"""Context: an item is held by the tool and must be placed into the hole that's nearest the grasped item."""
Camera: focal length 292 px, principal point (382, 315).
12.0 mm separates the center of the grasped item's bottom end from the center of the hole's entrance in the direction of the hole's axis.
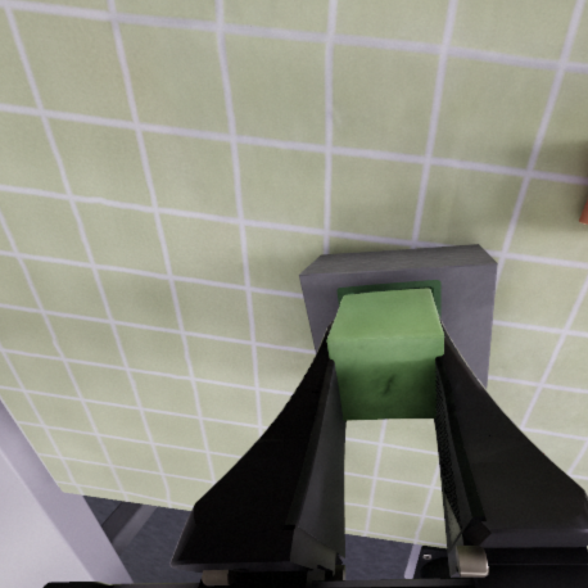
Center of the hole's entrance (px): (390, 329)
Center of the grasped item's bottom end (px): (388, 329)
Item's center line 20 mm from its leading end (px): (388, 355)
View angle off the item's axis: 28.2 deg
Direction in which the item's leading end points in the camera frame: [0.02, -0.43, 0.90]
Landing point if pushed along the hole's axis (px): (390, 316)
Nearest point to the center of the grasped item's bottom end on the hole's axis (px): (388, 342)
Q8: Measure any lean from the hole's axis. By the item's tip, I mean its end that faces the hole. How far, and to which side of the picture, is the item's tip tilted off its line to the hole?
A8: 3.7° to the left
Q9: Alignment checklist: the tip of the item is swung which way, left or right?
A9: left
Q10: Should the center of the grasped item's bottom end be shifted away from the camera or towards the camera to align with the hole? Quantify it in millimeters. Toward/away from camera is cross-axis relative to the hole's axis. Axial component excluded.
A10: 6.3 mm away
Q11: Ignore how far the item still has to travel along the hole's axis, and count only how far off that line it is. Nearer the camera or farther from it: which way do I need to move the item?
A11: Farther from it.
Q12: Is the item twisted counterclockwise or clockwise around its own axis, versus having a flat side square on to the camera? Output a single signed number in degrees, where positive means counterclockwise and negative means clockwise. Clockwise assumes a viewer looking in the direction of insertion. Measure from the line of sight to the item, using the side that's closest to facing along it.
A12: 3.4
